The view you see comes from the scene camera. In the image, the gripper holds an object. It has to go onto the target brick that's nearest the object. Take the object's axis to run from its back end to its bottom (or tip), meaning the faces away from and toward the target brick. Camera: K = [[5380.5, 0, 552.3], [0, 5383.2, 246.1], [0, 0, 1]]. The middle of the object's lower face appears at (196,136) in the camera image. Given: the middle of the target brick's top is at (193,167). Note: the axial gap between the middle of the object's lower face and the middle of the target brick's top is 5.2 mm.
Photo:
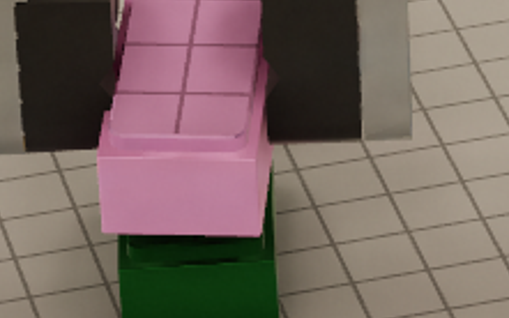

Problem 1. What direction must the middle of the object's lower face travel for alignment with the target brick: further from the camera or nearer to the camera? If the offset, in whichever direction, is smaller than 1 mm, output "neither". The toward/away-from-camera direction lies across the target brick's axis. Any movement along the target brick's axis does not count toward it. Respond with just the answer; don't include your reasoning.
Further

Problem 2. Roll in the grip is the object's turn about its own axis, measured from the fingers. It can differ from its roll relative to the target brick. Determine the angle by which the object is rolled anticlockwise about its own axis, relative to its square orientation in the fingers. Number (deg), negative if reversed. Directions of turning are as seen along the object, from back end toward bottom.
-5

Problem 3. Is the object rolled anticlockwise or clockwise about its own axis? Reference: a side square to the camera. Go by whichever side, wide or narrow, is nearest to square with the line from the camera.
Clockwise

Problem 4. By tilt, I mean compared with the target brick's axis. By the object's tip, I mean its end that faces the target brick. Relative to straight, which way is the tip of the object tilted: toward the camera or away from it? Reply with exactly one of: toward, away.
away

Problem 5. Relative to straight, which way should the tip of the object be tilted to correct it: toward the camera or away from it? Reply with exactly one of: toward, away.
toward

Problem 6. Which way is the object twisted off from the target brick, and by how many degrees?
Clockwise, 6°

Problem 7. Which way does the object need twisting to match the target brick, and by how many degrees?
Counterclockwise, 6°
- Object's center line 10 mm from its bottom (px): (191,57)
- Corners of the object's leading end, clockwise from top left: (135,41), (287,44), (261,236), (101,233)
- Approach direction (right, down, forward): [0.03, 0.85, 0.52]
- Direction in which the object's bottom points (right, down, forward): [0.01, 0.78, 0.63]
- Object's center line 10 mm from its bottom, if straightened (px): (190,50)
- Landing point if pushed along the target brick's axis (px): (200,180)
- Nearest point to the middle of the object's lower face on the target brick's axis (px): (190,123)
